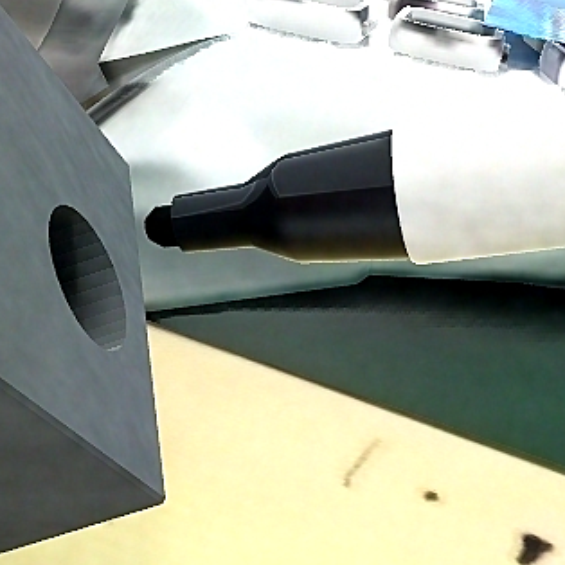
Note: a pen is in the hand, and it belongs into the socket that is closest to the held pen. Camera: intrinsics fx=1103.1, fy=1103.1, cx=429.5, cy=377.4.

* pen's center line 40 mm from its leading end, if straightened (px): [454, 124]
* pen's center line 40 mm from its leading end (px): [466, 185]
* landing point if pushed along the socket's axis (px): [81, 250]
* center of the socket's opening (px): [89, 278]
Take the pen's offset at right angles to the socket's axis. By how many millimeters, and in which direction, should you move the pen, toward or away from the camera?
1.0 mm toward the camera
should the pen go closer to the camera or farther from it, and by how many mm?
closer to the camera, 1.0 mm
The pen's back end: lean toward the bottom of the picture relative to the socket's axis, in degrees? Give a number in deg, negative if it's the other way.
10
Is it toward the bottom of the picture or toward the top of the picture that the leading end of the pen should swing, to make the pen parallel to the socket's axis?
down
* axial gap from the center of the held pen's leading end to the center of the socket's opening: 8.6 mm
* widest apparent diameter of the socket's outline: 156 px
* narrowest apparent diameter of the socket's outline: 57 px
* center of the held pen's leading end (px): [145, 228]
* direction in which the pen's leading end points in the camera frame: [-0.99, 0.11, 0.13]
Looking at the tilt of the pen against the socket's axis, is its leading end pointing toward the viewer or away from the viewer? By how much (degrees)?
away, 3 degrees
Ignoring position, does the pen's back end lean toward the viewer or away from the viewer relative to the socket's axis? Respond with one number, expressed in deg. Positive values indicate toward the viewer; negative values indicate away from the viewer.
3
